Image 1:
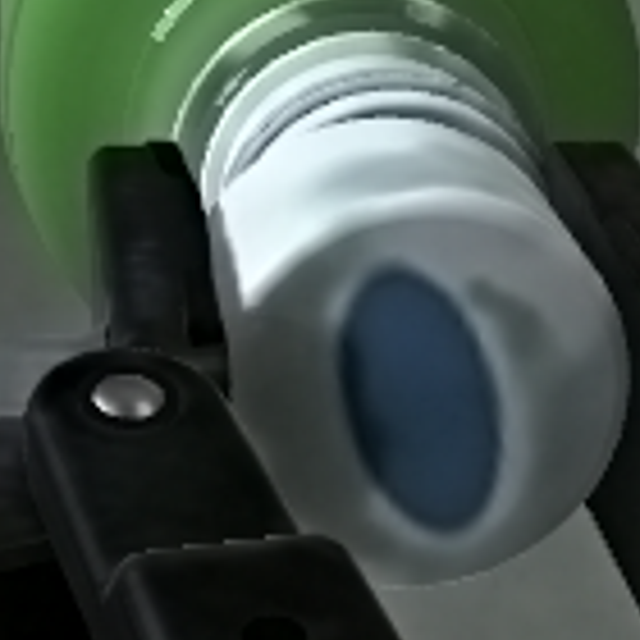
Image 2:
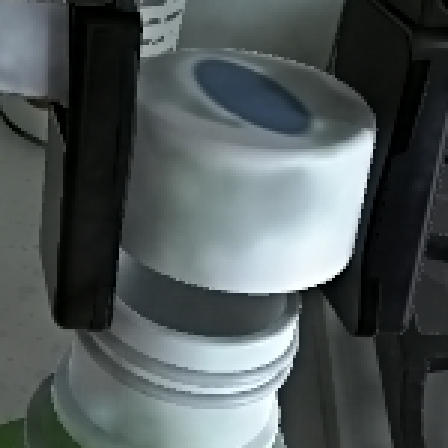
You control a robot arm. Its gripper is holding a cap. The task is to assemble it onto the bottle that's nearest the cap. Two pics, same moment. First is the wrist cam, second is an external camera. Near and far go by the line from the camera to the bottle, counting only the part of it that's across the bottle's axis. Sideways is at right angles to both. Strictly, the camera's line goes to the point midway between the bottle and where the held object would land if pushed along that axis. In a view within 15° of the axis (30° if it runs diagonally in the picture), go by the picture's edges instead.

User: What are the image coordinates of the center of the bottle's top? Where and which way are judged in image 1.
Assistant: (398, 262)
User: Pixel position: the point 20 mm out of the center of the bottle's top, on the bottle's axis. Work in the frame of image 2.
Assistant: (231, 132)
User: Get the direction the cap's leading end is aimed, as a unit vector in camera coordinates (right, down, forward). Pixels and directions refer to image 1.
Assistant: [-0.07, -0.30, 0.95]
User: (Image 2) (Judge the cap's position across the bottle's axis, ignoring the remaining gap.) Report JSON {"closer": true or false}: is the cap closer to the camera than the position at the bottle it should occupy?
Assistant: {"closer": false}
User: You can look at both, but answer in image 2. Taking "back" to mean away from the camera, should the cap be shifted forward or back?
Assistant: forward
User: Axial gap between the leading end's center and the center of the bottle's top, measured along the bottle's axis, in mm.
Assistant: 7 mm
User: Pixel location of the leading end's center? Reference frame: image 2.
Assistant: (228, 225)
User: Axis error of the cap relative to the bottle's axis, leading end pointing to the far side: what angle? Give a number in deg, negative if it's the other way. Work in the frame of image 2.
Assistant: -3
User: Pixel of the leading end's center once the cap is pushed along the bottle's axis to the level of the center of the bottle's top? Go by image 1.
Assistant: (362, 279)
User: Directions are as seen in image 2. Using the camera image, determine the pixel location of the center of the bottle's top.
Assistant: (196, 277)
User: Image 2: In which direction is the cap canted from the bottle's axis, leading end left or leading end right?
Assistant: right
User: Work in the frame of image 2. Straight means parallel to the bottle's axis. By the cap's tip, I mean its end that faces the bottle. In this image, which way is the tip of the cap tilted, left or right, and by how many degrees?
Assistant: Right, 4 degrees
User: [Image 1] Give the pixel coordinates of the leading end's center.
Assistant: (374, 307)
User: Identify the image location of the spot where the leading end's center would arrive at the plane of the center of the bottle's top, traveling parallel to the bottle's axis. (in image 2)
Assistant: (217, 272)
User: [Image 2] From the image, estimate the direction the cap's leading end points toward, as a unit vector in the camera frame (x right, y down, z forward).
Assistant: [-0.15, 0.89, 0.44]
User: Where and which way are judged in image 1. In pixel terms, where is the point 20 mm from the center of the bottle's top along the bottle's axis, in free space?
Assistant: (442, 350)
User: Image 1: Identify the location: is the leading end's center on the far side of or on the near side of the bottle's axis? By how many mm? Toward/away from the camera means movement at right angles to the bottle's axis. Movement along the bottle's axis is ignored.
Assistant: 0 mm
